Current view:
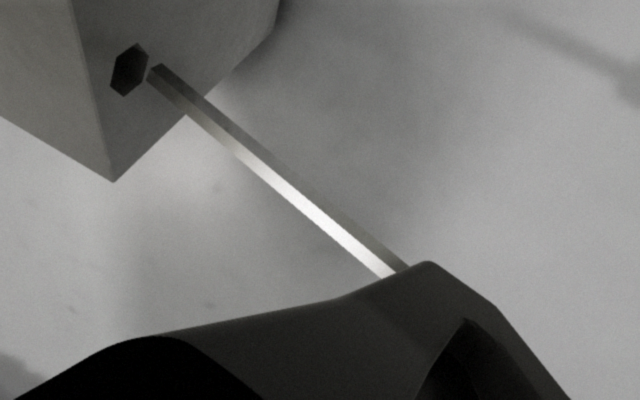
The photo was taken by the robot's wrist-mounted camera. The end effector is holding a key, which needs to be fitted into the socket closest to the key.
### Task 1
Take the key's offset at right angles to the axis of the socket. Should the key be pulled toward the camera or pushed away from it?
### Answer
pulled
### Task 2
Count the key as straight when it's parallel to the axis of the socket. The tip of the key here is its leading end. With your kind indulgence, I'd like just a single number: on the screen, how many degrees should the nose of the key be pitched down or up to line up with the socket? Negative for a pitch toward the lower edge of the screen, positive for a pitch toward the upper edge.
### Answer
-8.5°
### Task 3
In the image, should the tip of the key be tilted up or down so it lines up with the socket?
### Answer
down
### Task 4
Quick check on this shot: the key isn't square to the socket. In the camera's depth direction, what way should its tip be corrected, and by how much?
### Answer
Toward the camera, 9.8°
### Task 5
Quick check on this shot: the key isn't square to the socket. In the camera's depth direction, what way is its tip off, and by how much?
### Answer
Away from the camera, 9.8°
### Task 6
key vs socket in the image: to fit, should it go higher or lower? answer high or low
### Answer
low
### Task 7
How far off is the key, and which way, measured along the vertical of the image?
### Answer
2 mm toward the top
